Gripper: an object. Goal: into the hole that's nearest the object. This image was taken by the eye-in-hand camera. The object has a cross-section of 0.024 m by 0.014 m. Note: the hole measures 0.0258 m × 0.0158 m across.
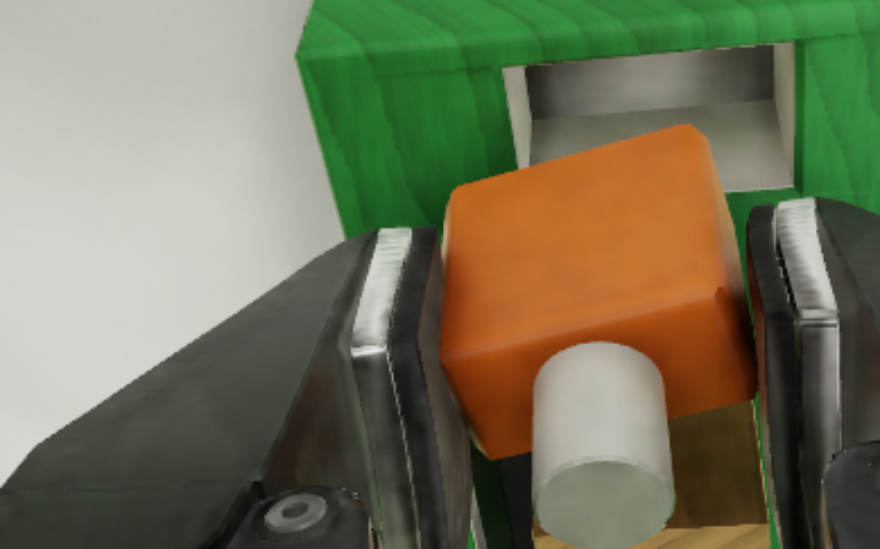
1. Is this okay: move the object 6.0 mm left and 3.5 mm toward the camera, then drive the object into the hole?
Not yet. That move goes the wrong way. Turn the object 12 degrees clockwise, as seen from its tail end. Move the object 6.0 mm right and 3.5 mm toward the camera. Then slide it straight in.

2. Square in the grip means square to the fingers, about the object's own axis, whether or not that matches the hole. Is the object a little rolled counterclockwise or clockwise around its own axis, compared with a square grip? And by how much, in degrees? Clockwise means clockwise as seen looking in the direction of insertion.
13 degrees counterclockwise
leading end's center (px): x=589, y=204
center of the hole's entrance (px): x=653, y=134
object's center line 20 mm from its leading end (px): x=596, y=352
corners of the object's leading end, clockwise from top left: x=446, y=182, x=694, y=112, x=730, y=226, x=495, y=287
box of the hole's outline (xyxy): [498, 43, 798, 216]
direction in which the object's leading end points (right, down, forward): [0.00, -0.63, 0.78]
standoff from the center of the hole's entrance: 5.7 mm
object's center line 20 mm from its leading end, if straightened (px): x=590, y=357
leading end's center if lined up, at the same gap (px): x=655, y=170
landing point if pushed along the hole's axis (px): x=589, y=168
